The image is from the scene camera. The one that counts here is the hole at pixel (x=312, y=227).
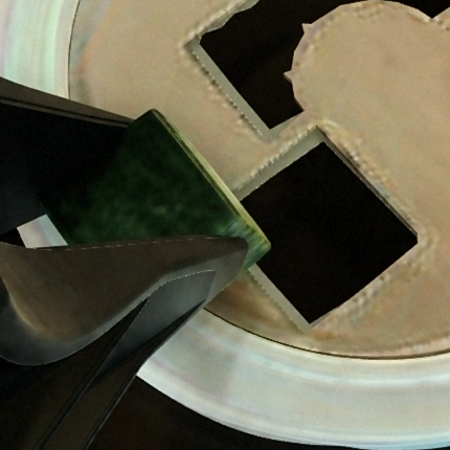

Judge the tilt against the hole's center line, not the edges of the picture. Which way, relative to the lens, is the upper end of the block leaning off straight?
Toward the lens
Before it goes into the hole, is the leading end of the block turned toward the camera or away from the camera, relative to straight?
away
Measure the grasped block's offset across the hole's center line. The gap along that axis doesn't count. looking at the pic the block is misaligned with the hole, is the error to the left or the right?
to the left
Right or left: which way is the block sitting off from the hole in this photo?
left
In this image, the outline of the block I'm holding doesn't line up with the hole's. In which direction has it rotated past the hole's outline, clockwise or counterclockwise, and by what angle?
Clockwise, 3°.
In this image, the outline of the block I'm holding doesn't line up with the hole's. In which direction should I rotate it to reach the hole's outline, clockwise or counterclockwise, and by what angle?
Counterclockwise, 3°.
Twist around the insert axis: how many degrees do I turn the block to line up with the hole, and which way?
3°, counterclockwise
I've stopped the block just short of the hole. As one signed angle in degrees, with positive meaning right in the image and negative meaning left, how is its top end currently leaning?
-10°
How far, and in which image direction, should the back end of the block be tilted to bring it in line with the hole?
10° to the right
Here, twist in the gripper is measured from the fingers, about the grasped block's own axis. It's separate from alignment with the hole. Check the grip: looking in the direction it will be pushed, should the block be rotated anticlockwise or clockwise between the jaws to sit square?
It should be rotated anticlockwise between the jaws.
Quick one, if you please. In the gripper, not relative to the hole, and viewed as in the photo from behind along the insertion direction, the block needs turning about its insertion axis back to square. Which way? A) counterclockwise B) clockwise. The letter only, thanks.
A
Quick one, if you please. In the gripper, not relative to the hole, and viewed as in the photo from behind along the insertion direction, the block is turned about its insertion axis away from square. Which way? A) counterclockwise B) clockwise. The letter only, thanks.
B
